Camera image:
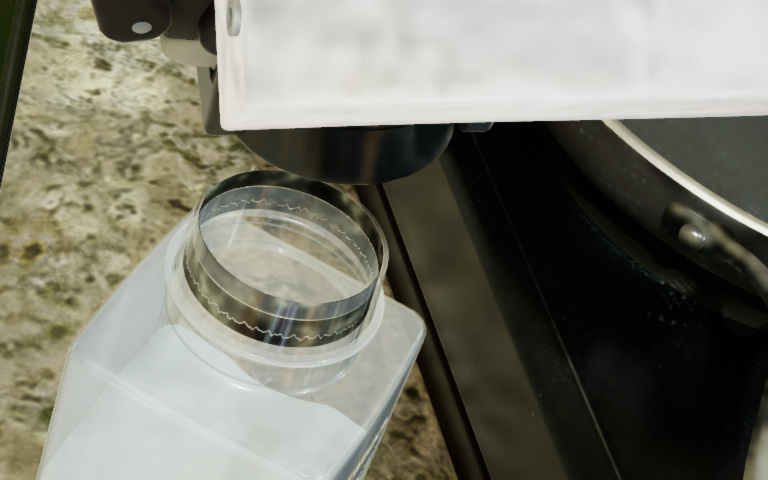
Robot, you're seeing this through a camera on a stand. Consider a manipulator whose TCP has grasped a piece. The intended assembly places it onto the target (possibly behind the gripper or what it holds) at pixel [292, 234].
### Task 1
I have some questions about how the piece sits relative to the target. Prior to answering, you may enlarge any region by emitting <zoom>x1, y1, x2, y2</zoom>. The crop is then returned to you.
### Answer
<zoom>70, 0, 490, 420</zoom>
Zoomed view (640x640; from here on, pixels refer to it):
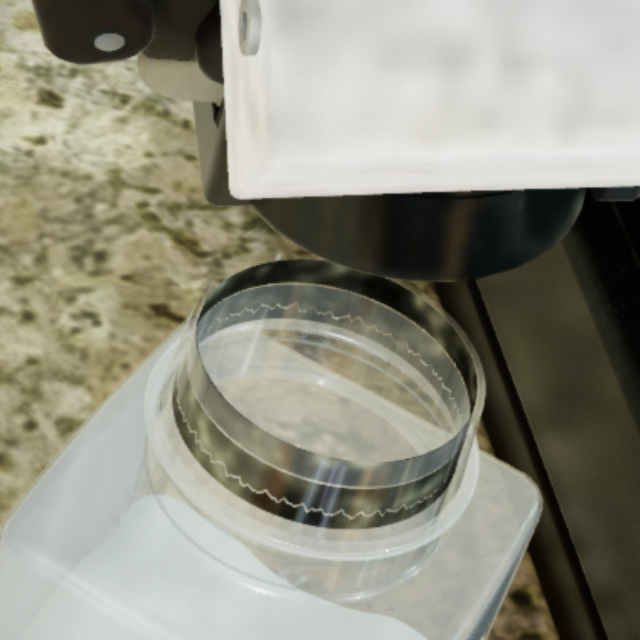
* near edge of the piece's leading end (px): (368, 276)
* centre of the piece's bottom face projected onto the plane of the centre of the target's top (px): (349, 329)
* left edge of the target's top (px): (191, 306)
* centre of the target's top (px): (338, 357)
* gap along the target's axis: 35 mm
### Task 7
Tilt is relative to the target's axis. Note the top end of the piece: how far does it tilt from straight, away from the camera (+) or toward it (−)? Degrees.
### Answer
-1.7°
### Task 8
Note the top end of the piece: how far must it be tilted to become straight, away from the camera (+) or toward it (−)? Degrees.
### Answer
1.7°
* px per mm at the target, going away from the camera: 4.1
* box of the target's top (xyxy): [187, 253, 486, 469]
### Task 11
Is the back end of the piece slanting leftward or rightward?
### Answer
It slants leftward.
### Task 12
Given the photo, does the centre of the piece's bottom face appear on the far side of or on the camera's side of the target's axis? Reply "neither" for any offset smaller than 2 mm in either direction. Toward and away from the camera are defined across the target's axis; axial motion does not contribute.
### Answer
far side
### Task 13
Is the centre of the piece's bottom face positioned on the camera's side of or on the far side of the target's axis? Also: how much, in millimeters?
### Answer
far side, 7 mm
